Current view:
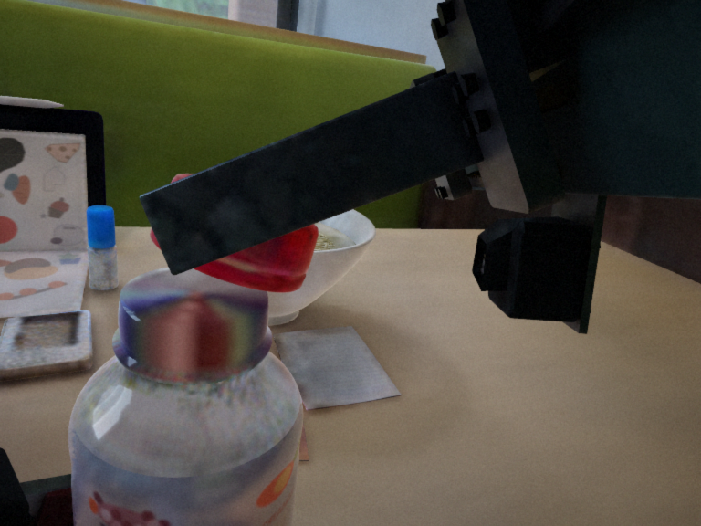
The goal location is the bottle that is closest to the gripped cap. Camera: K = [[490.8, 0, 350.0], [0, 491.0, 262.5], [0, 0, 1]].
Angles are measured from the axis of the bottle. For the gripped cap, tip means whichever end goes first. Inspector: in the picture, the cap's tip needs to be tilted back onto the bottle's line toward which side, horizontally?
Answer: Right

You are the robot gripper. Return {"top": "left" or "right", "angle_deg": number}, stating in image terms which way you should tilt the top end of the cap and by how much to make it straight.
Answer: {"top": "left", "angle_deg": 17}

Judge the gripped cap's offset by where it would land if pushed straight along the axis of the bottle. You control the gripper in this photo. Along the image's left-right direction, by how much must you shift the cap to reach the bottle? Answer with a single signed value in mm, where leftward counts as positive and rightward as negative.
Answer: +7.6 mm

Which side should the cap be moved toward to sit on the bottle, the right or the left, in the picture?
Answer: left

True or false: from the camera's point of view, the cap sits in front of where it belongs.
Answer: False

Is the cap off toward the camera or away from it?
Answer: away

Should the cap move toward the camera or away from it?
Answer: toward

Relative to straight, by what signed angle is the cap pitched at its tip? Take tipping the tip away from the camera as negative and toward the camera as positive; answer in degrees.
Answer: +7°

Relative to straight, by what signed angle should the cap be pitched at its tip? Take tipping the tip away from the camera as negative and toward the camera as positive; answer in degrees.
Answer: -7°

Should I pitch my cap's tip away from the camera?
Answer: Yes.
